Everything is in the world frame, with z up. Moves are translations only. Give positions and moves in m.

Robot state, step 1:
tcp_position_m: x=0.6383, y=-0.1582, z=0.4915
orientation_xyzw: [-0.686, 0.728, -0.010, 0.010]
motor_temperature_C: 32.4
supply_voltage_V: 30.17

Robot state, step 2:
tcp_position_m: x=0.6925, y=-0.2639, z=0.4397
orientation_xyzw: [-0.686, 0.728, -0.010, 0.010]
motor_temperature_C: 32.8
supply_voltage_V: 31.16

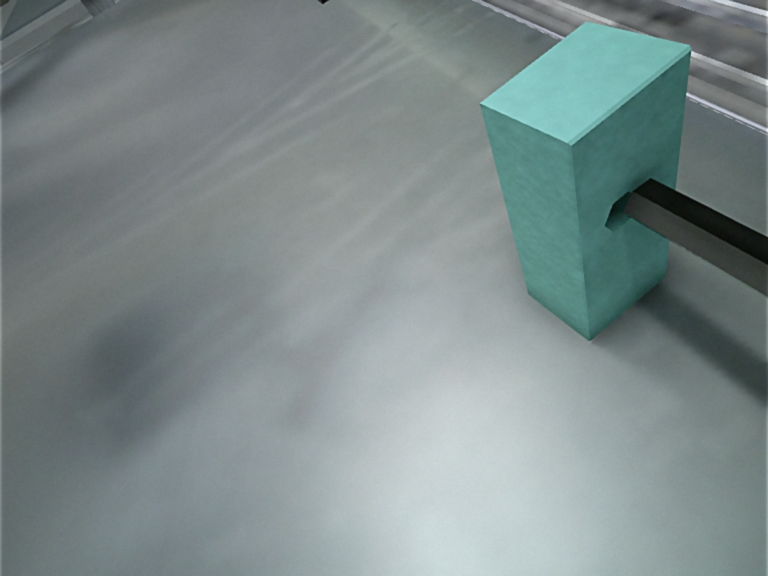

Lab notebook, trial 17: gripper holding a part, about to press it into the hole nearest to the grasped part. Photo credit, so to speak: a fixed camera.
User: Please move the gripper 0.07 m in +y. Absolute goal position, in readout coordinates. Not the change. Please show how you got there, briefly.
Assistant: Now at x=0.6925, y=-0.2639, z=0.4397
Move by x=0.0000, y=0.0700, z=0.0000
x: 0.6925 + 0.0000 = 0.6925
y: -0.2639 + 0.0700 = -0.1939
z: 0.4397 + 0.0000 = 0.4397
So: x=0.6925, y=-0.1939, z=0.4397
